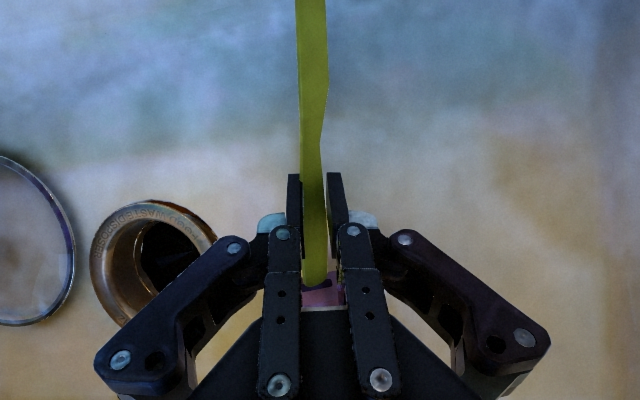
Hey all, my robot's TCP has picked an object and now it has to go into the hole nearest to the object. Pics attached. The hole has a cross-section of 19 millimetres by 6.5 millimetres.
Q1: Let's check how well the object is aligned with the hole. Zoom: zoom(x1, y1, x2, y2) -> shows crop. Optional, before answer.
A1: zoom(260, 190, 370, 300)
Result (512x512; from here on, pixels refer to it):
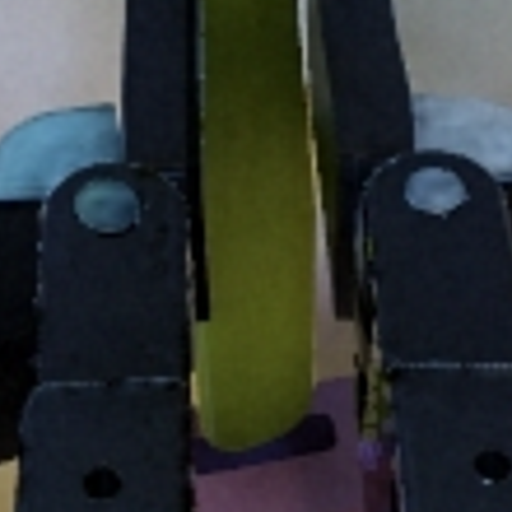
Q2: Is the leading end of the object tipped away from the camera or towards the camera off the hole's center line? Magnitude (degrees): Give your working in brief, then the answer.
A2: Leading end at (258, 439)
50 mm back along its center line: (245, 58)
If it were straight, that would be at (202, 78)
The difference has a component of 16.2 px away from the camera
At about 4.89 px/mm, that's 16.2 / 4.89 = 3.3 mm
Its tail end leans asin(3.3 / 50) = 4° that way, so its leading end points towards the camera
Final answer: Towards, 4 degrees
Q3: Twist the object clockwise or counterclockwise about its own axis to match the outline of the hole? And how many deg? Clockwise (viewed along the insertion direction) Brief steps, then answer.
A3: Across its leading end, its midline runs from (215, 455) to (300, 424)
Matched to the hole, that would run from (210, 445) to (305, 434)
So it's rolled about 20° counterclockwise
Final answer: Clockwise, 20 degrees
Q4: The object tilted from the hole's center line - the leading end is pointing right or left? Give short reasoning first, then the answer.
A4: Leading end at (258, 439)
50 mm back along its center line: (245, 58)
If it were straight, that would be at (202, 78)
The difference has a component of 46.3 px right
At about 9.66 px/mm, that's 46.3 / 9.66 = 4.8 mm
Its tail end leans asin(4.8 / 50) = 6° that way, so its leading end points left
Final answer: Left
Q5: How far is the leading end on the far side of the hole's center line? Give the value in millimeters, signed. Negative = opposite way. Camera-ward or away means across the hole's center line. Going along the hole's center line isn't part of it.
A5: -0.1
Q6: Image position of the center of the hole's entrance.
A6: (256, 444)
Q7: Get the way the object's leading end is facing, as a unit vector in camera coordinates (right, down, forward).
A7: [0.02, 0.90, 0.43]
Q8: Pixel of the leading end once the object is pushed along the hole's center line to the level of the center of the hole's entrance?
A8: (259, 445)
